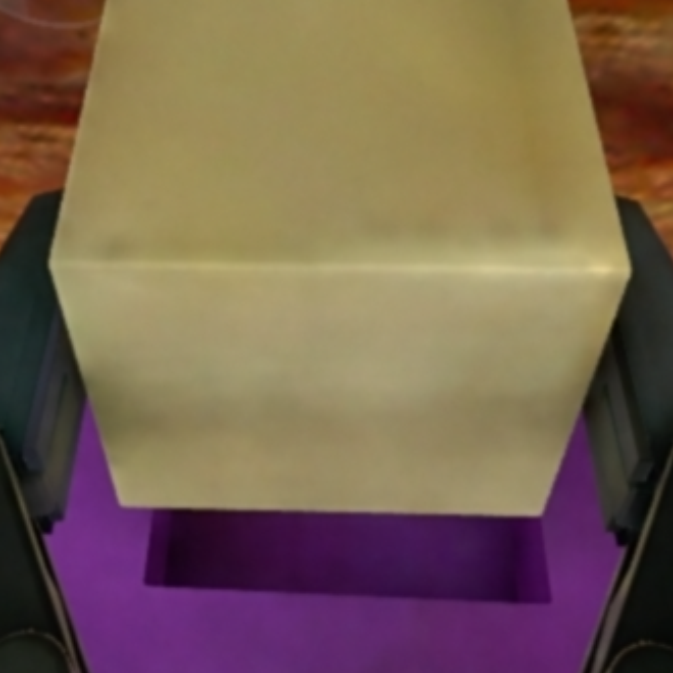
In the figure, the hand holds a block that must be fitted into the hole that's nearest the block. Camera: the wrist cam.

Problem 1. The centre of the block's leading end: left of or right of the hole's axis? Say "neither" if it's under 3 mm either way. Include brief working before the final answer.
Leading end at (329, 327), hole at (346, 409)
Gap along the axis ≈ 24.7 mm
Pushed straight in, it lands at (324, 409)
Its miss has a component of 22.0 px left
Scale that way ≈ 5.71 px/mm
Offset = 22.0 / 5.71 = 3.9 mm
So: left
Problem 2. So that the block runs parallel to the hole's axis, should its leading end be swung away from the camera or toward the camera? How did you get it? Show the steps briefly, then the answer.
Leading end at (329, 327)
50 mm back along its center line: (335, 119)
If it were straight, that would be at (342, 104)
The difference has a component of 15.2 px toward the camera
At about 5.45 px/mm, that's 15.2 / 5.45 = 2.8 mm
Its rear end leans asin(2.8 / 50) = 3° that way, so its leading end points away from the camera
So: toward
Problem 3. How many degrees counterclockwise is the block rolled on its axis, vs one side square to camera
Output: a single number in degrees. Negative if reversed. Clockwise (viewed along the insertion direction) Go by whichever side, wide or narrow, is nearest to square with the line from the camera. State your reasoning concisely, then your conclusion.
Across its leading end, its midline runs from (143, 324) to (516, 330)
Square to the camera, that would run from (144, 319) to (516, 335)
So it's rolled about 1° counterclockwise
So: +1
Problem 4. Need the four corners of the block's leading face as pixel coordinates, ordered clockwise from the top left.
(164, 179), (496, 184), (542, 518), (117, 509)
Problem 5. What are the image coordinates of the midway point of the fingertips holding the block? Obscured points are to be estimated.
(334, 196)
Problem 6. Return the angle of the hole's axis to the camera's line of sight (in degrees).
30°
